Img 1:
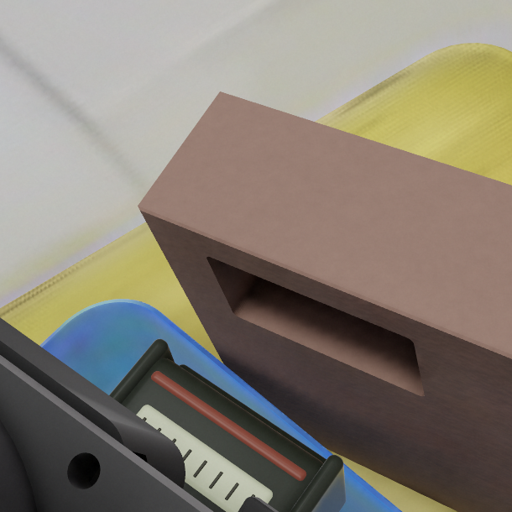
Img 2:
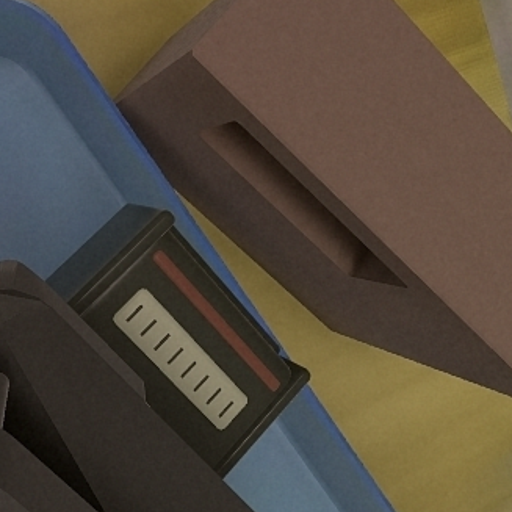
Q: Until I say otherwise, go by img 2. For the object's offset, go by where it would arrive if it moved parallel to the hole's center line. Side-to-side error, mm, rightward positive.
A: -2.3 mm
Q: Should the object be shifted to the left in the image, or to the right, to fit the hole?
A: It should be shifted to the right.
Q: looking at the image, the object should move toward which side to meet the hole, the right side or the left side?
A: the right side
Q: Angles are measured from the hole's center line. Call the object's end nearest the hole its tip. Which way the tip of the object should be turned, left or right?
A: It should be turned to the left.
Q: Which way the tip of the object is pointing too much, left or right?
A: It points too much to the right.
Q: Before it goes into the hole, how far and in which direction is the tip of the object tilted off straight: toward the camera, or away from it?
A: 4.3° away from the camera
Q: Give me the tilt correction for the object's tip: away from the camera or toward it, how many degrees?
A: Toward the camera, 4.3°
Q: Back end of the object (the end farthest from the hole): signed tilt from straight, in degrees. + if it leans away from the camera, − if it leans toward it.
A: -4.3°
